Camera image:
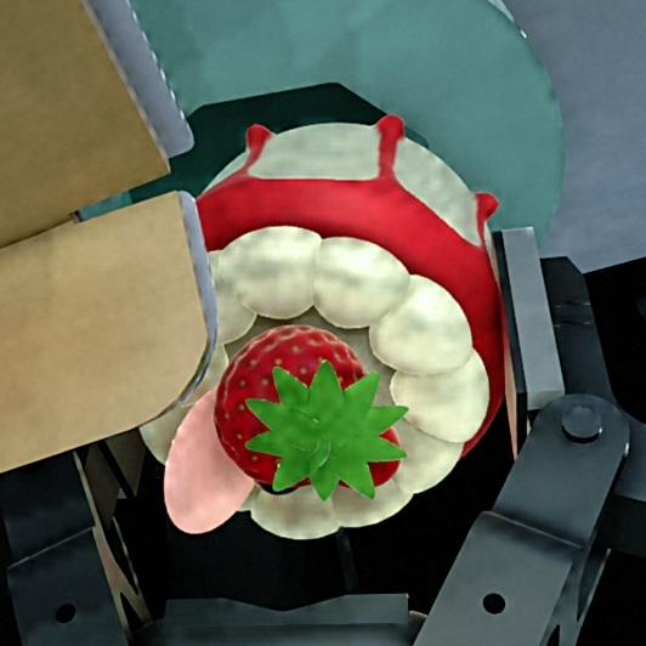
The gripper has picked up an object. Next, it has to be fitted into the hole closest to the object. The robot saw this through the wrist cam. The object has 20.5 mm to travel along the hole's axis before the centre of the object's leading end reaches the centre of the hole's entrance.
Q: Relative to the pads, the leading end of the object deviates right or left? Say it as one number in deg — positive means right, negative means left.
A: 1

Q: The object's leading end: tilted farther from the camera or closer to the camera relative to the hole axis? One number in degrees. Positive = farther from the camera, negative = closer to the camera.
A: 18

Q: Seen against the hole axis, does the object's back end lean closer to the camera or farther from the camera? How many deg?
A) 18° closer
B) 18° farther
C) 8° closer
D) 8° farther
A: A

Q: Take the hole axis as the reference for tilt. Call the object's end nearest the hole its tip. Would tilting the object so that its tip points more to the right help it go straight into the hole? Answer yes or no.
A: no

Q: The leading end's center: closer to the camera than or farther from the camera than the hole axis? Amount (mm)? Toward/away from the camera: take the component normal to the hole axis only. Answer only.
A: 1.2 mm closer

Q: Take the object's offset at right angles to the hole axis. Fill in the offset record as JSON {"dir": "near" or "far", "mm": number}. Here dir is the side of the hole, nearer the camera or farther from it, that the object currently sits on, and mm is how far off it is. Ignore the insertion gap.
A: {"dir": "near", "mm": 1.2}

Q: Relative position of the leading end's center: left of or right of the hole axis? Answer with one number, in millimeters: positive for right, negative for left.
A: 8.0

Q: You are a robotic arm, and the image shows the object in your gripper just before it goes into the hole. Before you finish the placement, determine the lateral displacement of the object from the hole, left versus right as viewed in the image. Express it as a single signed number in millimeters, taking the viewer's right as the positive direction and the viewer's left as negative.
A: +8.0 mm
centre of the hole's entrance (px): [280, 230]
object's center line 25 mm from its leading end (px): [319, 346]
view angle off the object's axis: 28°
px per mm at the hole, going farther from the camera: 3.5
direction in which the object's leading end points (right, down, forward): [0.14, -0.48, 0.87]
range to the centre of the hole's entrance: 20.0 cm
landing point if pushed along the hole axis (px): [315, 217]
